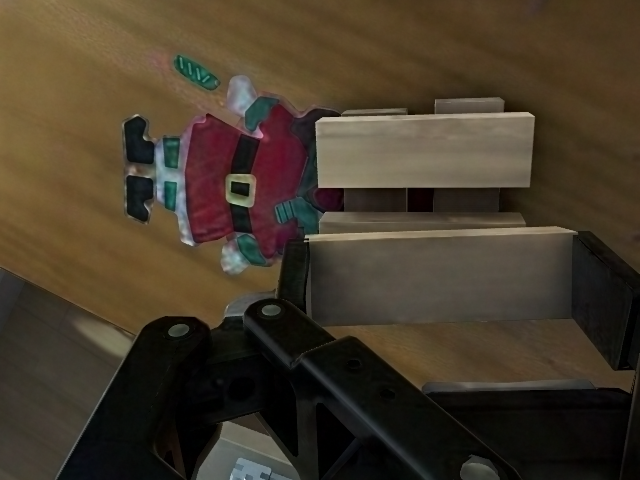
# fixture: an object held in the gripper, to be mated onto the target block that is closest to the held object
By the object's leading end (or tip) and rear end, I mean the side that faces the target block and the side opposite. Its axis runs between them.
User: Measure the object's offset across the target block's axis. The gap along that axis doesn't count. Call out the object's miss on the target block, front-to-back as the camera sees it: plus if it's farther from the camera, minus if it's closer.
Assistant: -9.1 mm

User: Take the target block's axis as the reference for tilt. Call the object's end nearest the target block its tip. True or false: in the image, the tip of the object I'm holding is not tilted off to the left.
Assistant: False

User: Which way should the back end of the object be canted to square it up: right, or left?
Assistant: It should be canted left.

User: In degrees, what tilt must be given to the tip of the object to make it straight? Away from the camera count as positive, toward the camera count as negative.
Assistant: -10.9°

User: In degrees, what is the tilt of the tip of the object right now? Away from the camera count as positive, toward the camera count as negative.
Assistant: +10.9°

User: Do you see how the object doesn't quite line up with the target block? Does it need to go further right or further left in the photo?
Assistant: It needs to go further left.

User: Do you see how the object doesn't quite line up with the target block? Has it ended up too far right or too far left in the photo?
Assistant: It's ended up too far right.

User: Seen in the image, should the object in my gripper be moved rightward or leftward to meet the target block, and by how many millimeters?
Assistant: Leftward, 4.2 mm
